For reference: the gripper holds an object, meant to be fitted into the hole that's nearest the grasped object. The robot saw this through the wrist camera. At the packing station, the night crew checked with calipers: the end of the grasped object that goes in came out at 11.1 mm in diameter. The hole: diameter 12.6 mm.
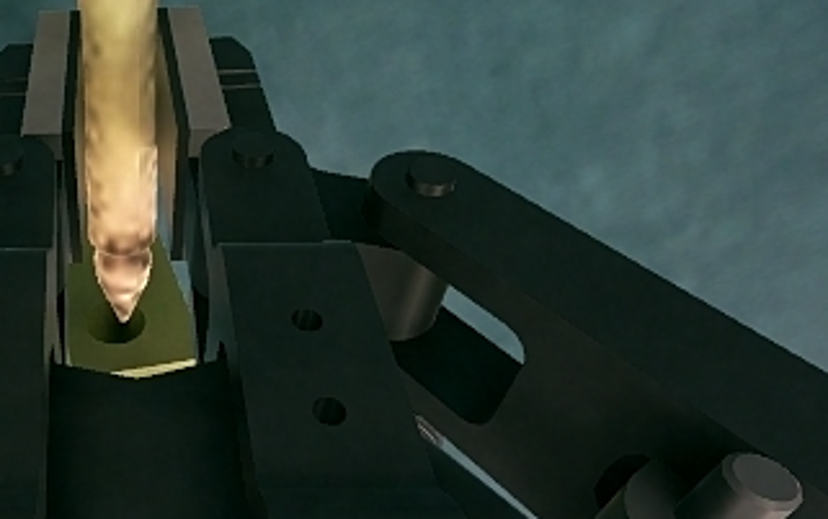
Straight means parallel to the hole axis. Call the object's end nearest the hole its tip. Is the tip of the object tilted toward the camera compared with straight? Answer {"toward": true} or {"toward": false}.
{"toward": true}

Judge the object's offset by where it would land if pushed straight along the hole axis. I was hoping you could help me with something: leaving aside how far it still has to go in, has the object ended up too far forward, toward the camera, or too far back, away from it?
forward

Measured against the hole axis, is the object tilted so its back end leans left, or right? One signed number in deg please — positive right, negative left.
0

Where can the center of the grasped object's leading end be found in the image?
(123, 319)

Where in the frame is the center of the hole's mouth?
(115, 321)

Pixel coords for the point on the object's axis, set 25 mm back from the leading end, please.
(121, 209)

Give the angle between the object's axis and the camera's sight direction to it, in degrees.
54

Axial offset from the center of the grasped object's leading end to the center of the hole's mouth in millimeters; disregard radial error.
3 mm

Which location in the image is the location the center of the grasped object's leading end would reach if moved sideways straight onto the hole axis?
(115, 311)

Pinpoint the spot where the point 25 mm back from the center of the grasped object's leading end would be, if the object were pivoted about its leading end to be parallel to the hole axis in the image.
(122, 221)

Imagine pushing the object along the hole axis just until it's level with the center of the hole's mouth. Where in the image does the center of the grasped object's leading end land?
(123, 329)
